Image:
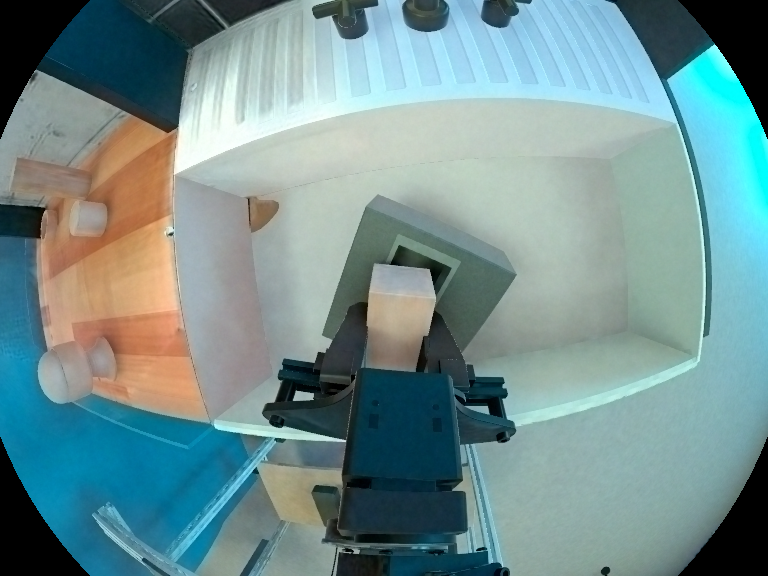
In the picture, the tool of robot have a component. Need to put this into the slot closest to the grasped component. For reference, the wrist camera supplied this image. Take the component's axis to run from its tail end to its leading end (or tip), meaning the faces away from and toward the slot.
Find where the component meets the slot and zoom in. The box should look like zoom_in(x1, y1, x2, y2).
zoom_in(280, 210, 500, 430)
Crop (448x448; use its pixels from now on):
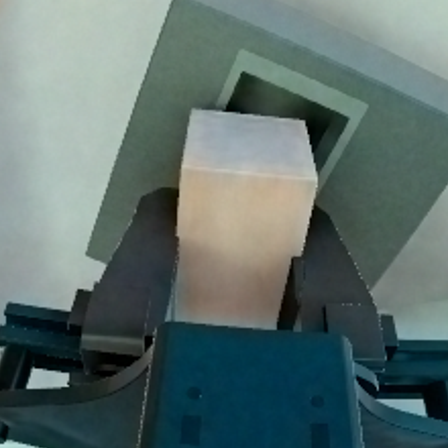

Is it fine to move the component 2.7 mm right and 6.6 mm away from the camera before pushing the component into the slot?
Not yet. That move goes the wrong way. Swing the component's tail end 7° left, pivoting on its leading end. Roll it 16° clockwise, as seen from its tail end. Move the component 2.7 mm right and 6.6 mm towards the camera. Then push it straight in.
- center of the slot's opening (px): (250, 187)
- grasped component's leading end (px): (235, 211)
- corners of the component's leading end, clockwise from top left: (191, 107), (305, 119), (270, 294), (177, 285)
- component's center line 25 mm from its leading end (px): (234, 269)
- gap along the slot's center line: 3.4 mm
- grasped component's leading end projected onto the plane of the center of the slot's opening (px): (236, 204)
